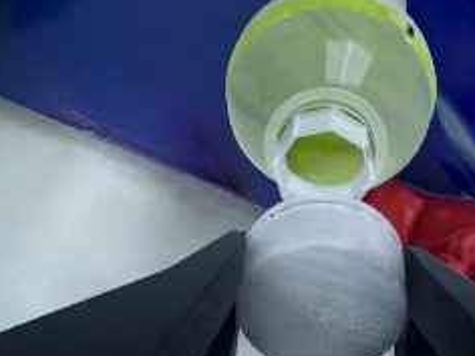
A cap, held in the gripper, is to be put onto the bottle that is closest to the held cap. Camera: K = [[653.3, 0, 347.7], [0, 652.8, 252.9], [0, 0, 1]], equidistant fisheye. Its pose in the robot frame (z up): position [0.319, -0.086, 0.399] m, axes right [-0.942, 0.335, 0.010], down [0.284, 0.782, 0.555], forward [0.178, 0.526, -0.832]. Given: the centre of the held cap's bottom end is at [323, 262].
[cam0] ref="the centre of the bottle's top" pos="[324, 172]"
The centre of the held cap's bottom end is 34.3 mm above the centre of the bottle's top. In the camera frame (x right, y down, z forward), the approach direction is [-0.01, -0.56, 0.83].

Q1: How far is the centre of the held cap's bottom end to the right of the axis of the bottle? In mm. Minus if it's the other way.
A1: 0.6
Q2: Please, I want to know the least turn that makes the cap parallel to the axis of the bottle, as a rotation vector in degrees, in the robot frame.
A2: [0, -1, 0]
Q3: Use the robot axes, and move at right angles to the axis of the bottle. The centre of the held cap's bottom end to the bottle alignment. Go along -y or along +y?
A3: -y
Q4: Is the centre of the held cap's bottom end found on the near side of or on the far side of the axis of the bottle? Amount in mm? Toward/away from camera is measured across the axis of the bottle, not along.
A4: far side, 2.1 mm
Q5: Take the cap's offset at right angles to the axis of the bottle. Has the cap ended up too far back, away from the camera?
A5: Yes
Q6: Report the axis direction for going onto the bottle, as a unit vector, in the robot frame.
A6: [0.00, 0.00, -1.00]
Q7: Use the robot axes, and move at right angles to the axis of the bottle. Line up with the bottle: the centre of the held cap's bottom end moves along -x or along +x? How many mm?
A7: -x, 0.2 mm
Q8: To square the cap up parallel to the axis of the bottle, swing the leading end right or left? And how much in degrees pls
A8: left, 0.3 deg
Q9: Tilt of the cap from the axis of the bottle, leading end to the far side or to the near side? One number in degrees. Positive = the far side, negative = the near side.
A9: -0.6
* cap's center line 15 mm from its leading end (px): [321, 312]
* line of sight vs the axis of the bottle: 26.7 deg
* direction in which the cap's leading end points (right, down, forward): [0.00, -0.56, 0.83]
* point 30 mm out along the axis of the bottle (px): [320, 241]
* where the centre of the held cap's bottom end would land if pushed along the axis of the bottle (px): [326, 180]
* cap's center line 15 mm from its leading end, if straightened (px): [321, 311]
